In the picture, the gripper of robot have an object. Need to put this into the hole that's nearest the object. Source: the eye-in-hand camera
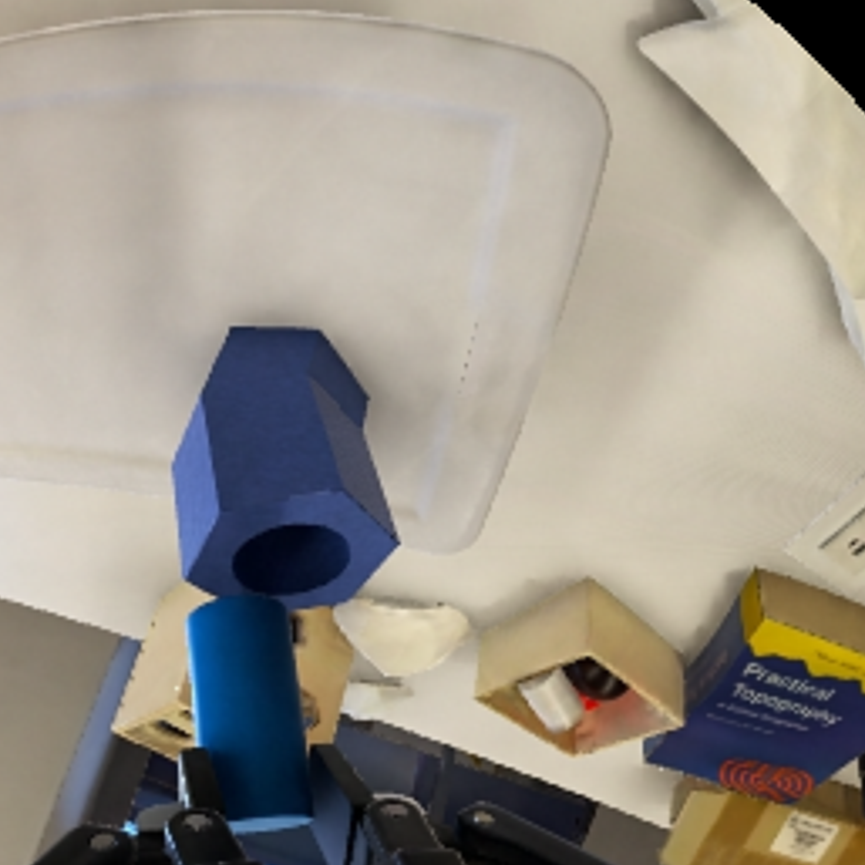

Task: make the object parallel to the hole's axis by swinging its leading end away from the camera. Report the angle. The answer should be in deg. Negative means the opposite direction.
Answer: 6
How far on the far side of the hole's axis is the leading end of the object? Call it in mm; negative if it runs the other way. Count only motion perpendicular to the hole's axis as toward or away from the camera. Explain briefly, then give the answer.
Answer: Leading end at (237, 617), hole at (291, 561)
Gap along the axis ≈ 11.3 mm
Pushed straight in, it lands at (233, 584)
Its miss has a component of 13.8 px away from the camera
Scale that way ≈ 1.97 px/mm
Offset = 13.8 / 1.97 = 7.0 mm
So: 7.0
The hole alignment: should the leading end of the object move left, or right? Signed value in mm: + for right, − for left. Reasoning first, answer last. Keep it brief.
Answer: Leading end at (237, 617), hole at (291, 561)
Gap along the axis ≈ 11.3 mm
Pushed straight in, it lands at (233, 584)
Its miss has a component of 61.8 px left
Scale that way ≈ 3.47 px/mm
Offset = 61.8 / 3.47 = 17.8 mm
So: 17.8
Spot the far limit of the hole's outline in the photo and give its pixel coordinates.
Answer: (294, 594)
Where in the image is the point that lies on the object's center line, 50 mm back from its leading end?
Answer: (255, 791)
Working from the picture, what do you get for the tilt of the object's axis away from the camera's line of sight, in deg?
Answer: 65°
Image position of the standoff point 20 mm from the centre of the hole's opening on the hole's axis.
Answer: (303, 622)
